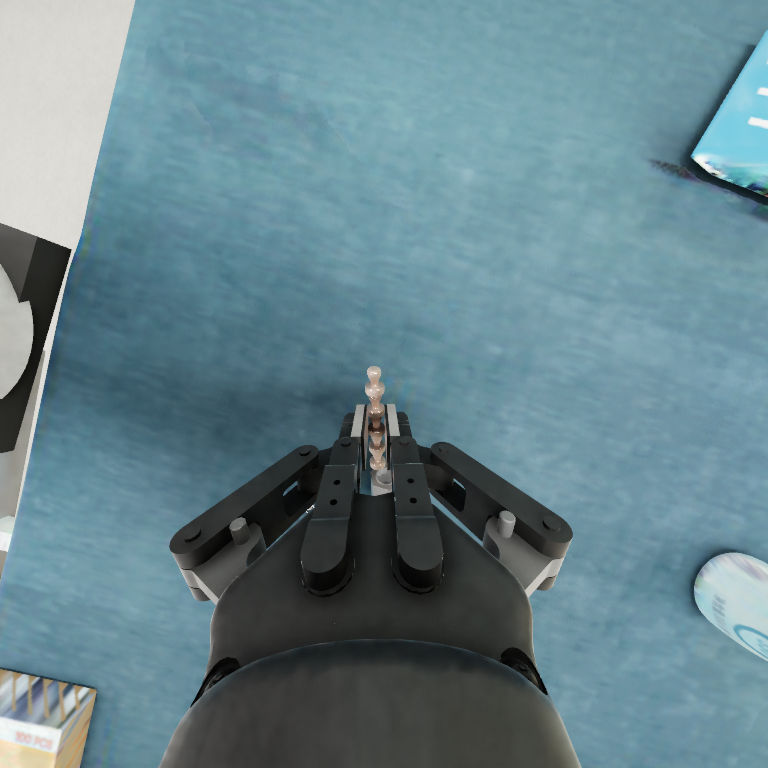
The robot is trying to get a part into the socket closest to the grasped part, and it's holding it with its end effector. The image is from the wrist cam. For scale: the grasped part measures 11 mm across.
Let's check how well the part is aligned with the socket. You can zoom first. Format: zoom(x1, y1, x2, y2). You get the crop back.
zoom(310, 410, 410, 510)
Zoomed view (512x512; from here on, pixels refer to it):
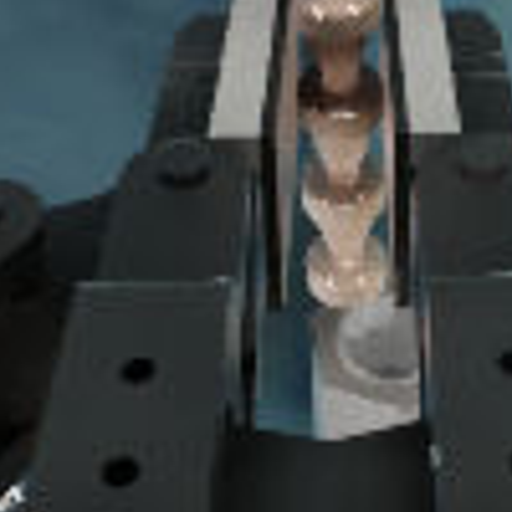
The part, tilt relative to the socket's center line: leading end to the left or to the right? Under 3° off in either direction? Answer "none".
none
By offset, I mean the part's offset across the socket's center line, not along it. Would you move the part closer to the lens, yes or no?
Yes
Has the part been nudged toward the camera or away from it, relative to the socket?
Away from it
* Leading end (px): [346, 278]
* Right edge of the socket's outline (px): [439, 335]
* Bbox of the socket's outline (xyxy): [341, 295, 439, 379]
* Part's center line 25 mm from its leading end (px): [341, 151]
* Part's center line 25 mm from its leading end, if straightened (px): [343, 153]
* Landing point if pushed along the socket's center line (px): [347, 307]
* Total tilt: 1°
